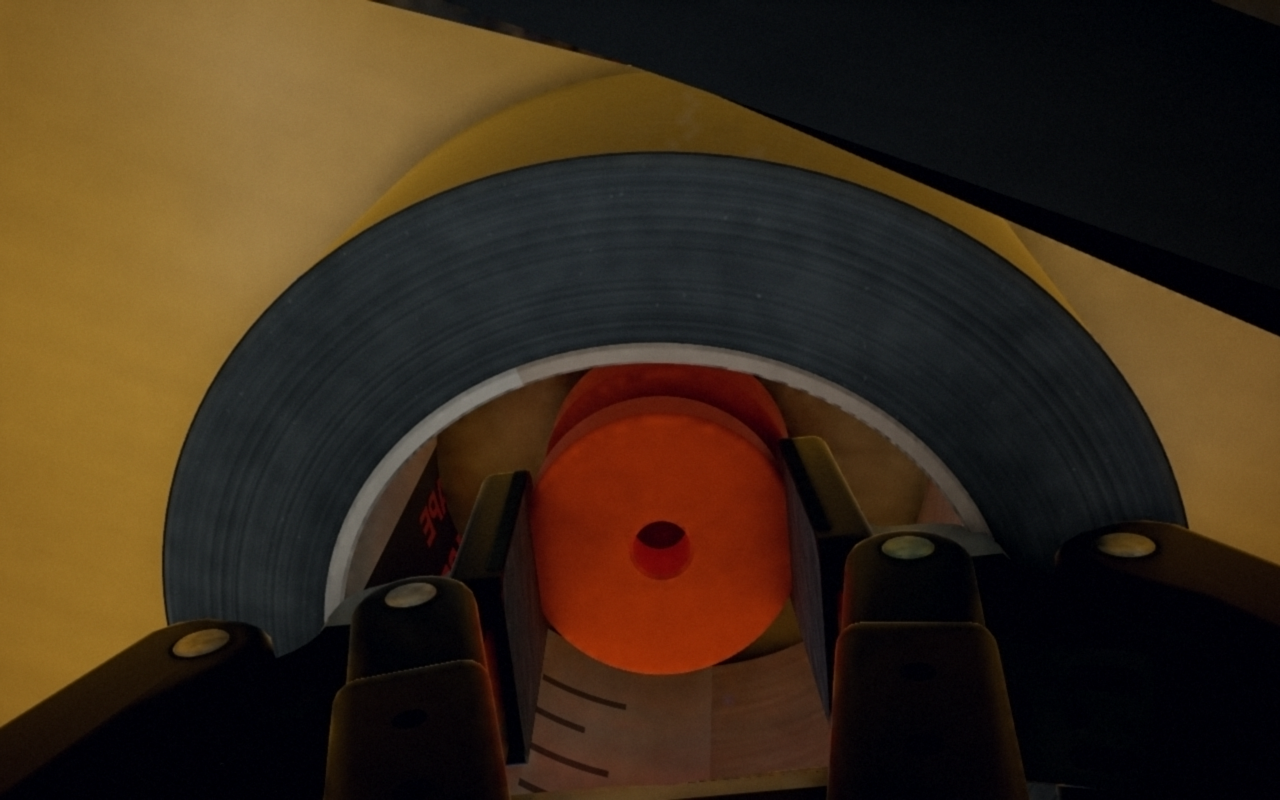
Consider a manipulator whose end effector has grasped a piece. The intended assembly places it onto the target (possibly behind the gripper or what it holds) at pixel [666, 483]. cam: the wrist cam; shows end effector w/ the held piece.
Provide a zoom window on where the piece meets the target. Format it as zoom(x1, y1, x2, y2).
zoom(480, 220, 990, 730)
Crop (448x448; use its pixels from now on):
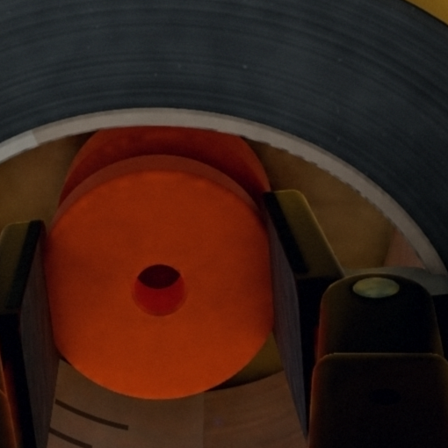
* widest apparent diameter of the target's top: 218 px
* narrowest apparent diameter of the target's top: 191 px
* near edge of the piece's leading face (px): (168, 153)
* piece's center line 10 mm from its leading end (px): (159, 289)
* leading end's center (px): (158, 265)

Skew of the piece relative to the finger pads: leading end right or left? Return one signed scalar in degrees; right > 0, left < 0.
0
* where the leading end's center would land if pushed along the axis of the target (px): (161, 232)
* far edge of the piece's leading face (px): (148, 371)
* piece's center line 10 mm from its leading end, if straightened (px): (154, 300)
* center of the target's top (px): (164, 231)

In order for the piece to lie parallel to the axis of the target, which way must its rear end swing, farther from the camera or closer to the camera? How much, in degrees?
farther, 11°

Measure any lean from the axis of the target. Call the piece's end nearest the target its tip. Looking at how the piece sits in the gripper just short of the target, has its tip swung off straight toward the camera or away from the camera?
Its tip has swung 11° away from the camera.
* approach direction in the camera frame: [0.07, -0.42, 0.91]

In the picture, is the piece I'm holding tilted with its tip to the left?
Yes

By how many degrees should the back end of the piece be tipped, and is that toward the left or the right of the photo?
3°, toward the left.
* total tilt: 11°
